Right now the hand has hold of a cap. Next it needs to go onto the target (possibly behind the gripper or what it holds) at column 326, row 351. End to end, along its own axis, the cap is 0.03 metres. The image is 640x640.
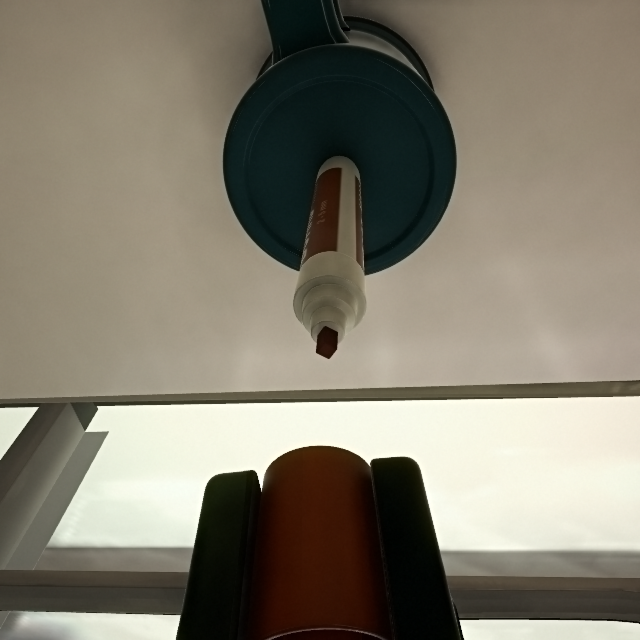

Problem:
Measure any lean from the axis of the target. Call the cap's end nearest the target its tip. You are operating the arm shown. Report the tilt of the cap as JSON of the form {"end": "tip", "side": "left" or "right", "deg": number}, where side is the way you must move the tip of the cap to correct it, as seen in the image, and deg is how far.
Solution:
{"end": "tip", "side": "right", "deg": 5}
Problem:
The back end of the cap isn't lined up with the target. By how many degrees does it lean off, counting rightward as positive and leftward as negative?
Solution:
+5°
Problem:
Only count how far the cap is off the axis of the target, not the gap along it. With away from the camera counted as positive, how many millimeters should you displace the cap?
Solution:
-2.7 mm
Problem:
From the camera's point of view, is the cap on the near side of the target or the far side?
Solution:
The far side.
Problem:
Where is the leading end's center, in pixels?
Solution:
(318, 480)
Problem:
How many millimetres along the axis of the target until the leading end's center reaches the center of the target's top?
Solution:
30.5 mm
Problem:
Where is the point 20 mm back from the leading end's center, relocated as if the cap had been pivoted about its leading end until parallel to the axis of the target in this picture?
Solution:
(309, 609)
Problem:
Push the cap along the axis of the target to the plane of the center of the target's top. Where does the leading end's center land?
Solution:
(326, 360)
